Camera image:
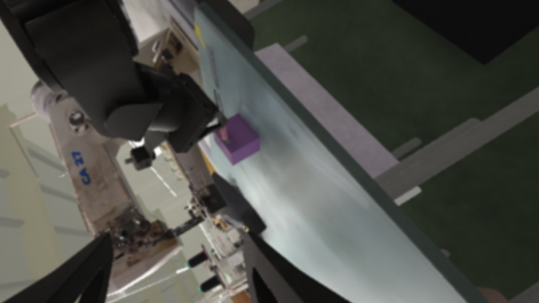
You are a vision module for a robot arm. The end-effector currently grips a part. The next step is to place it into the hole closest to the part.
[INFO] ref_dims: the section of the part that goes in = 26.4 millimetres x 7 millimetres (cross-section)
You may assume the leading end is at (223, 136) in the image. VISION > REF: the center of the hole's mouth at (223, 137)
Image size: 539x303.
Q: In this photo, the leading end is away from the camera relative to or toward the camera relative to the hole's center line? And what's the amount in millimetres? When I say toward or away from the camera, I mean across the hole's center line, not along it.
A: Can't tell exactly from this view: probably between 2.0 mm toward and 9.0 mm away. A closer look or another angle would help.
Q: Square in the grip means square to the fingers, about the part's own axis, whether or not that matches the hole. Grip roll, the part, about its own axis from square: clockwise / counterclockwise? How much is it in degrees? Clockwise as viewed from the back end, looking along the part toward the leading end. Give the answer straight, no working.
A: Clockwise, 14°
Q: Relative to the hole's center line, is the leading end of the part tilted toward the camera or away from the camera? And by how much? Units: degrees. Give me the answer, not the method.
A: 0°
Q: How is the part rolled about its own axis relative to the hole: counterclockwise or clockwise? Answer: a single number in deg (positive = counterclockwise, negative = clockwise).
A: -11
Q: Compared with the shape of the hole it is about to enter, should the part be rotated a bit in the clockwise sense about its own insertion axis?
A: No
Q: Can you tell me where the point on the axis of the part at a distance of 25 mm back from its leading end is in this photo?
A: (222, 127)
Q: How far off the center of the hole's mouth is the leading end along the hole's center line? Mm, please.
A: Can't tell exactly from this far: roughly 0 to 15 mm. A closer look would settle it.
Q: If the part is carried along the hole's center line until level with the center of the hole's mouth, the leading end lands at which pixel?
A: (224, 136)
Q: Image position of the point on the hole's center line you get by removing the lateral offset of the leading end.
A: (223, 136)
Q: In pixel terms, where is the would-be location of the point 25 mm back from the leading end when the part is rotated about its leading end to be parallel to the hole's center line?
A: (222, 127)
